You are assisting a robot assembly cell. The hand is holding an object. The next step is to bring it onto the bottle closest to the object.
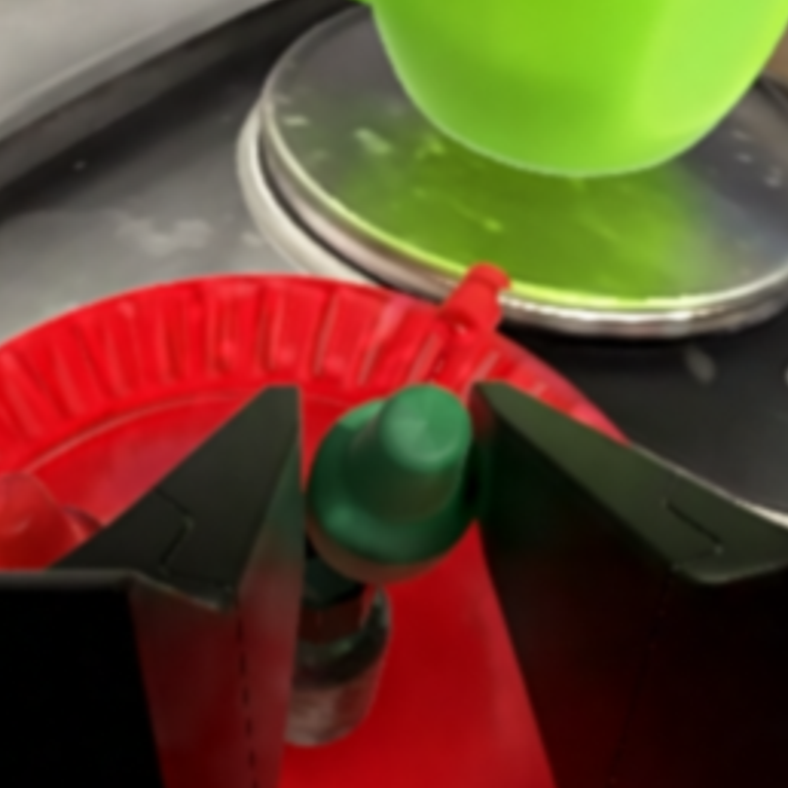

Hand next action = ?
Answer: Tilt the object's top 2 degrees left and 17 degrees away from the camera, pivoting on its lower end. Move the object 8.3 mm left and 1.3 mm toward the camera. Then slide it straight on.
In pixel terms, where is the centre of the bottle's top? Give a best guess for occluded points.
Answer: [318, 557]
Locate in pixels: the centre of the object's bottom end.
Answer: [384, 507]
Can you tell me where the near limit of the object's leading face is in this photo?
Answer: [381, 588]
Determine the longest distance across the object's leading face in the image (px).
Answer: 163 px
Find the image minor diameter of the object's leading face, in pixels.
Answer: 156 px
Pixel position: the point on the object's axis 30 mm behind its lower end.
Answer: [409, 421]
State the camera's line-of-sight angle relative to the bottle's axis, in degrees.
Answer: 29 degrees
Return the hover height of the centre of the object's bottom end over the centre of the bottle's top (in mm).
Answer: 11.1 mm
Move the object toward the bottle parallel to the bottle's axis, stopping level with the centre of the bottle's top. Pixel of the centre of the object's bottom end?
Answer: [380, 551]
